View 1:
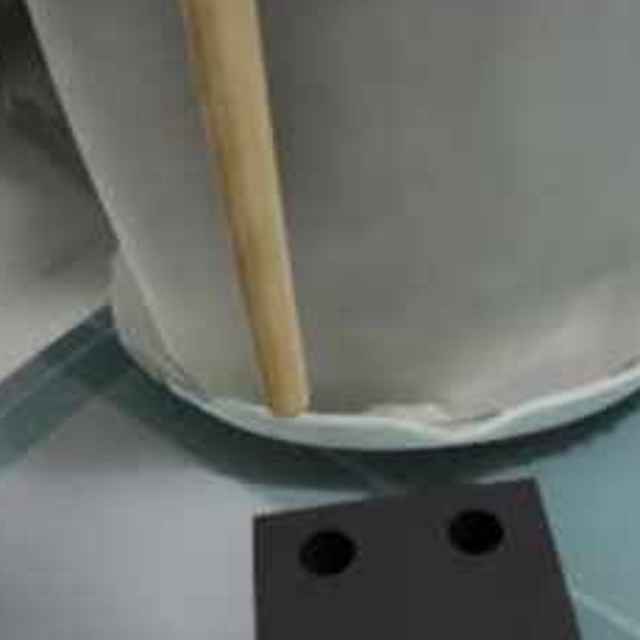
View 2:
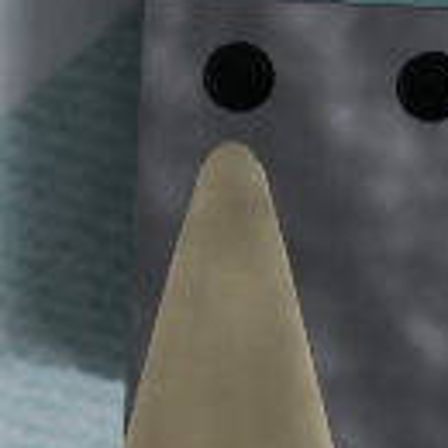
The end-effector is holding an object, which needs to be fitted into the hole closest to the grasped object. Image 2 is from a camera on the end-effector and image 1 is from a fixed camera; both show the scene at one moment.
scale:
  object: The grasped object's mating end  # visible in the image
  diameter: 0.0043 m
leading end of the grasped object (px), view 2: [231, 164]
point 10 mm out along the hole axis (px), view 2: [237, 108]
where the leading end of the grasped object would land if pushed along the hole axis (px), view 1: [325, 565]
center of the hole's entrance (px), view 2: [238, 77]
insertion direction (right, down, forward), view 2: [0.08, -0.28, 0.96]
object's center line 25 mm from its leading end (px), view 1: [234, 101]
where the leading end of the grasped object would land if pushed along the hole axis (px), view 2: [234, 96]
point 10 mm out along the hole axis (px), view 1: [311, 486]
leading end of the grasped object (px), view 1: [289, 412]
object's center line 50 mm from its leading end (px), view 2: [231, 199]
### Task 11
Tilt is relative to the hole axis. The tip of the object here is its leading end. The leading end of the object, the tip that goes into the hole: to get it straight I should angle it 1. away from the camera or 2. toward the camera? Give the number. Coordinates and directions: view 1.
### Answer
1
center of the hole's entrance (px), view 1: [326, 552]
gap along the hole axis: 21 mm
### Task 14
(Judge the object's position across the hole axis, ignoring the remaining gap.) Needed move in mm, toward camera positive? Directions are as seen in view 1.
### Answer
-2 mm
